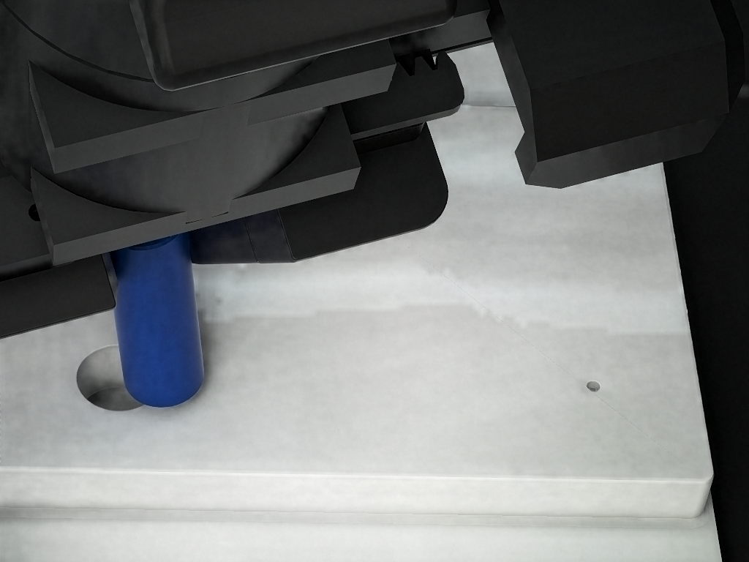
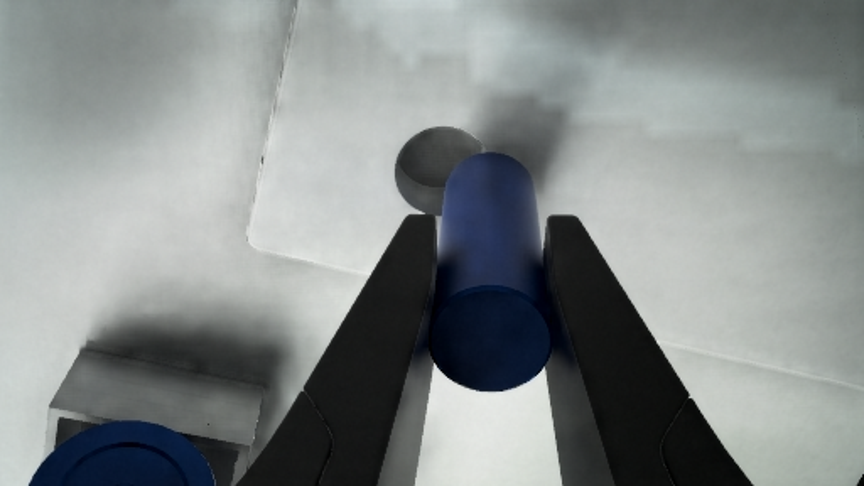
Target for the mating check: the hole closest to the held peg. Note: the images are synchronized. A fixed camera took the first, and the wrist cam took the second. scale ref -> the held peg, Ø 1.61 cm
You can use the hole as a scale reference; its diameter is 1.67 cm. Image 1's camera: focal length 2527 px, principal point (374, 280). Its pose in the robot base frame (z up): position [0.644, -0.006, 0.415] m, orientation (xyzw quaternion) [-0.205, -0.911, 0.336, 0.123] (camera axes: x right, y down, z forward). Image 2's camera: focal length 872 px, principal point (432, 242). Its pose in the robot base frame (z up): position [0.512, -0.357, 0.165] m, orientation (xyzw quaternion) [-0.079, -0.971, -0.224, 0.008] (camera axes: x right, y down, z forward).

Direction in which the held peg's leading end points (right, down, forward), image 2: [0.06, -0.44, 0.90]
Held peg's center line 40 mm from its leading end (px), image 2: (490, 306)
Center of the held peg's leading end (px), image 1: (164, 376)
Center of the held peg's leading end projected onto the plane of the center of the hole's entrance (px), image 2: (488, 190)
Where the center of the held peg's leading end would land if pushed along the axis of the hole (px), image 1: (163, 382)
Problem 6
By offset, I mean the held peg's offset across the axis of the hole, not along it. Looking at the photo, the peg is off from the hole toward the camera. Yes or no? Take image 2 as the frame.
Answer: No
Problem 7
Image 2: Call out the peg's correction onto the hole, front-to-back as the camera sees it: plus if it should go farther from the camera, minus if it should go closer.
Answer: -5 mm
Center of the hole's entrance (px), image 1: (119, 377)
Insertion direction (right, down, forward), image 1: [-0.09, 0.66, 0.74]
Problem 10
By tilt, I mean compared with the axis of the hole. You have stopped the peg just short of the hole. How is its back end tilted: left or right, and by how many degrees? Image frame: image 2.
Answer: Left, 6.1°
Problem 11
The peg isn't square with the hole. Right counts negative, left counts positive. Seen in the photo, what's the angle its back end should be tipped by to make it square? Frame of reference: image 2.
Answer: -6.1°
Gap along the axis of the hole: 2 mm
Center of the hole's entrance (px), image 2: (442, 172)
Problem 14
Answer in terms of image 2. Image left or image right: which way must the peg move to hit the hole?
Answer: Image left
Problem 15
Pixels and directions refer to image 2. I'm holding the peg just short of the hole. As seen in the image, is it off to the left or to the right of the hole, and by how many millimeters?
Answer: To the right, 7 mm
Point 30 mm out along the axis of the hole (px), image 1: (120, 278)
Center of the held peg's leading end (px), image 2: (489, 194)
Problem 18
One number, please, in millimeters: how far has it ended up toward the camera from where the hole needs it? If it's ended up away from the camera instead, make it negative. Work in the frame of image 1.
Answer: +1 mm
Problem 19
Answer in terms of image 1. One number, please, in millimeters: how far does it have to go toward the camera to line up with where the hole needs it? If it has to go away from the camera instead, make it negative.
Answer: -1 mm
